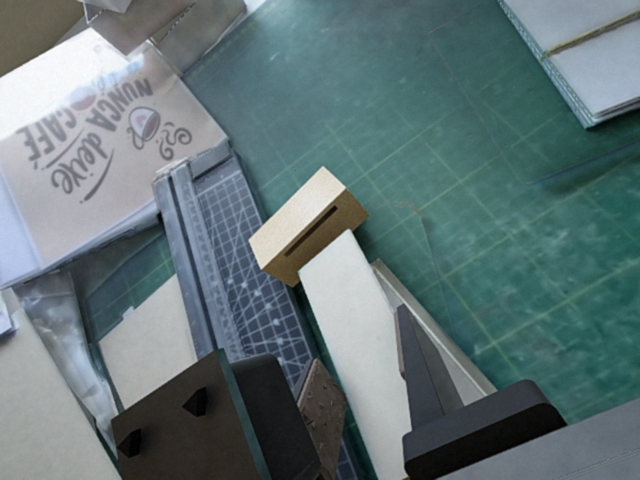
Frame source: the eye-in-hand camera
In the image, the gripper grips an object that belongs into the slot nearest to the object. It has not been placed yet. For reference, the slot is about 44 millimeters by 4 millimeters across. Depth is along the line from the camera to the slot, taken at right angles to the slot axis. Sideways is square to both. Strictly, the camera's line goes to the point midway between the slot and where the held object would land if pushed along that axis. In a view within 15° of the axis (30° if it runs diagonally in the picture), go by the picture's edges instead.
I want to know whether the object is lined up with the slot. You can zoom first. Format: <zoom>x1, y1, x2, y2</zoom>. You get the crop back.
<zoom>180, 120, 540, 480</zoom>
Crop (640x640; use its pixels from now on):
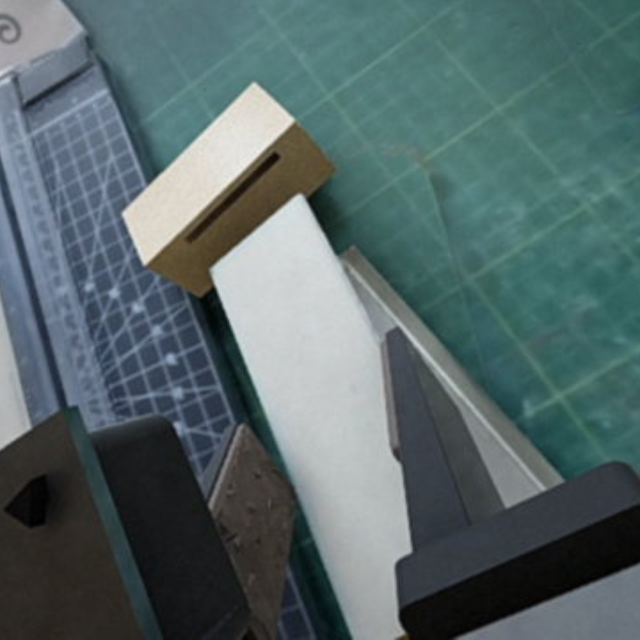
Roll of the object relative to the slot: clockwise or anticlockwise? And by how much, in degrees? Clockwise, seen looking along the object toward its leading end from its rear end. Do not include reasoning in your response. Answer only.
anticlockwise, 12 degrees
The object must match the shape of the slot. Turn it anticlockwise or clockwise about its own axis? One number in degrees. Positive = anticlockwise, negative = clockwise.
-12
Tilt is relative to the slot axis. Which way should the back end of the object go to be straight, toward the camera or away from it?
Toward the camera, by 12°.
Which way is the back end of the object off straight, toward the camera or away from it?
Away from the camera, by 12°.
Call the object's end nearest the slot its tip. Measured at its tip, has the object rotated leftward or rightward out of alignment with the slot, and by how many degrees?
Rightward, 9°
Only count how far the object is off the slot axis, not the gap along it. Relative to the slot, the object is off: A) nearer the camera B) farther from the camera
B
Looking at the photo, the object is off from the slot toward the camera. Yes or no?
No
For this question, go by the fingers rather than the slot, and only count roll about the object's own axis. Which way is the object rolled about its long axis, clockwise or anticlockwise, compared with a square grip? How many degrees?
anticlockwise, 11 degrees
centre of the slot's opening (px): (231, 198)
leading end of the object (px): (253, 232)
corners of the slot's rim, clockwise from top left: (182, 239), (274, 150), (281, 157), (190, 244)
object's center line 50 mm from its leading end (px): (317, 373)
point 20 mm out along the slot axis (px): (255, 232)
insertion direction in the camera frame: [-0.40, -0.56, 0.72]
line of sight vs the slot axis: 41 degrees
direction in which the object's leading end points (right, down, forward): [-0.35, -0.75, 0.56]
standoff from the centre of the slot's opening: 1.62 cm
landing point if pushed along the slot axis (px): (234, 205)
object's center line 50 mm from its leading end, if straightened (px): (331, 345)
